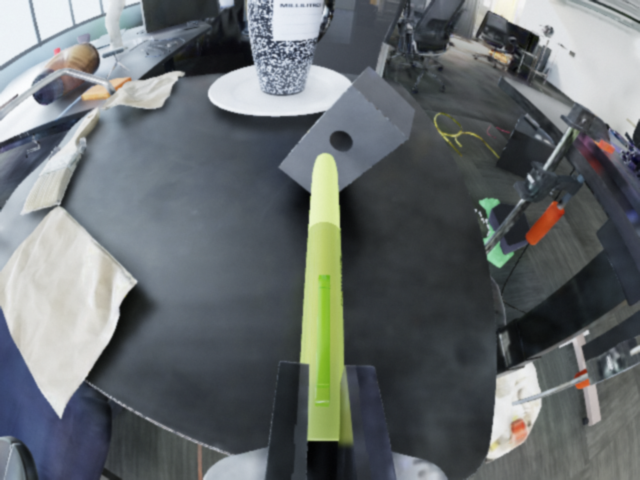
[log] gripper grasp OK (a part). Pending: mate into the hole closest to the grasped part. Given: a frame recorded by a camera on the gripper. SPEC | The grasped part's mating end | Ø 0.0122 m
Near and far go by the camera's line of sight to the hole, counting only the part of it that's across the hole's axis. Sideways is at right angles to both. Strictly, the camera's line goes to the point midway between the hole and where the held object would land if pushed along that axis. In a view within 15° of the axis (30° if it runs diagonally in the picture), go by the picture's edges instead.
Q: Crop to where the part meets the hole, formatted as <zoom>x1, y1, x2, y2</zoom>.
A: <zoom>240, 80, 390, 230</zoom>
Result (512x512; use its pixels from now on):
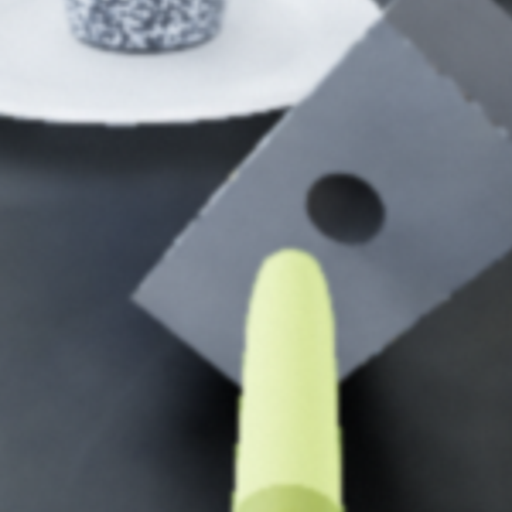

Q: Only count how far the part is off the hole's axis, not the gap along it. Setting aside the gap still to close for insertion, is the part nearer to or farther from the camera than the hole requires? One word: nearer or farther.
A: nearer

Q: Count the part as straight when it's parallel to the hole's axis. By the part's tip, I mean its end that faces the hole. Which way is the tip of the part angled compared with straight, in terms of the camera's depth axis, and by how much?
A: Away from the camera, 9°

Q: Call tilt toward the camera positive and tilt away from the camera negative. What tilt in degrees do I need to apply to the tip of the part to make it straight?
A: +9°

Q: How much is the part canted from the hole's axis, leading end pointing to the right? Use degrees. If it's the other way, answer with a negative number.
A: -17
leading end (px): (291, 271)
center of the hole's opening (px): (345, 209)
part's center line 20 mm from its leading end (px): (289, 352)
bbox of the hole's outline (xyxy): [305, 173, 385, 244]
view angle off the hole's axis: 34°
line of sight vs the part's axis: 33°
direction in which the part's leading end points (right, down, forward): [0.02, -0.76, 0.65]
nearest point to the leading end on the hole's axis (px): (292, 295)
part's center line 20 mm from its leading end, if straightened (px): (242, 348)
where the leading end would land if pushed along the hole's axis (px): (345, 188)
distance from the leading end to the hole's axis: 4.4 mm
